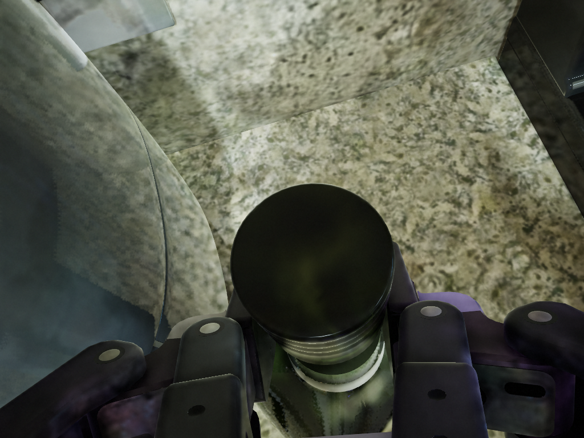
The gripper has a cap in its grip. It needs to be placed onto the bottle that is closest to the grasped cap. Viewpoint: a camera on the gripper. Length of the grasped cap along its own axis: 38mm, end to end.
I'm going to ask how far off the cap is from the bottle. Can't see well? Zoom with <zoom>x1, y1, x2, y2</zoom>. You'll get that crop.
<zoom>200, 228, 410, 438</zoom>
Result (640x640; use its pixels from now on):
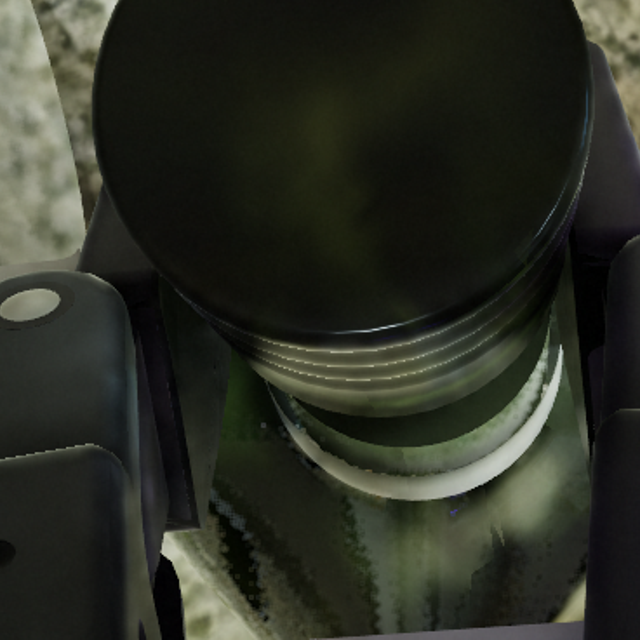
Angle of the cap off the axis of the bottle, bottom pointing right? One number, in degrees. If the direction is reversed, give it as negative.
1
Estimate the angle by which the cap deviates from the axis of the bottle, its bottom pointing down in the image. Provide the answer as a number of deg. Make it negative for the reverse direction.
-1
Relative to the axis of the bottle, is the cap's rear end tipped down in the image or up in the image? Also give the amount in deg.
Down, 1°
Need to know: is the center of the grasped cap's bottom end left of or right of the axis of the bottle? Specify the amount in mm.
Left, 1.1 mm
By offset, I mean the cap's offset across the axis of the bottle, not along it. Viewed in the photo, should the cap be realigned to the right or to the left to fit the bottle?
Right
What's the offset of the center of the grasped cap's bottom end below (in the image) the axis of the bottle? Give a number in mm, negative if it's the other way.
-1.7
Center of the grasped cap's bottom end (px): (377, 224)
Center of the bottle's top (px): (401, 295)
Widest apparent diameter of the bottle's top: 299 px
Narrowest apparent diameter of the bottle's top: 292 px
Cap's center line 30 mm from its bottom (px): (347, 122)
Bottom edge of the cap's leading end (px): (382, 417)
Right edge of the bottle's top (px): (552, 291)
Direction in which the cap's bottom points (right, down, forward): [0.12, 0.36, 0.93]
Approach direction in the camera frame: [0.11, 0.38, 0.92]
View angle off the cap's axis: 13°
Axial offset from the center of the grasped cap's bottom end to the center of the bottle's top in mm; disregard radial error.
Hard to tell from nearly end-on: about 13 to 30 mm. A look from the side would help.
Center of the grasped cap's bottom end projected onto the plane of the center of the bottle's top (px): (389, 276)
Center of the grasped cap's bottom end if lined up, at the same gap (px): (391, 244)
